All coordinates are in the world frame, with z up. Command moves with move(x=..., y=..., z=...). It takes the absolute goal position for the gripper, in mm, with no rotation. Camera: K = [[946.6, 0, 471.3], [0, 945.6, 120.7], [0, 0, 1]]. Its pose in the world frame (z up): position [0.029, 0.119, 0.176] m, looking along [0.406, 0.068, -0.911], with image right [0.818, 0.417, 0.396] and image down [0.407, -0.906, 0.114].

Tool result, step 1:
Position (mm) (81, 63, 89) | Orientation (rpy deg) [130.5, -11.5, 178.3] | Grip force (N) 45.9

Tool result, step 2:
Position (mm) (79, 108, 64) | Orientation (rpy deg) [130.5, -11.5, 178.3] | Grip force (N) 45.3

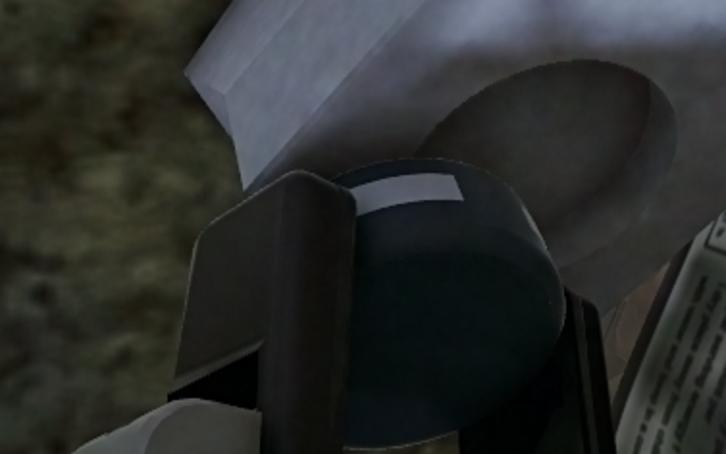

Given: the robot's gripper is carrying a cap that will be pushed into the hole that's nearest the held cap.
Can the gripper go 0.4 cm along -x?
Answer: move(x=75, y=108, z=64)

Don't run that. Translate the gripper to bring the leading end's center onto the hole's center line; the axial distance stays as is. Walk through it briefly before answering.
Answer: Now at (79, 108, 64)
Move by (14, 17, 6)
x: 79 + 14 = 93
y: 108 + 17 = 125
z: 64 + 6 = 70
Answer: move(x=93, y=125, z=70)

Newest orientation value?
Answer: [130.5, -11.5, 178.3]

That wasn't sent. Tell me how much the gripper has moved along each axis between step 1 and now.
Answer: (-2, 45, -25)
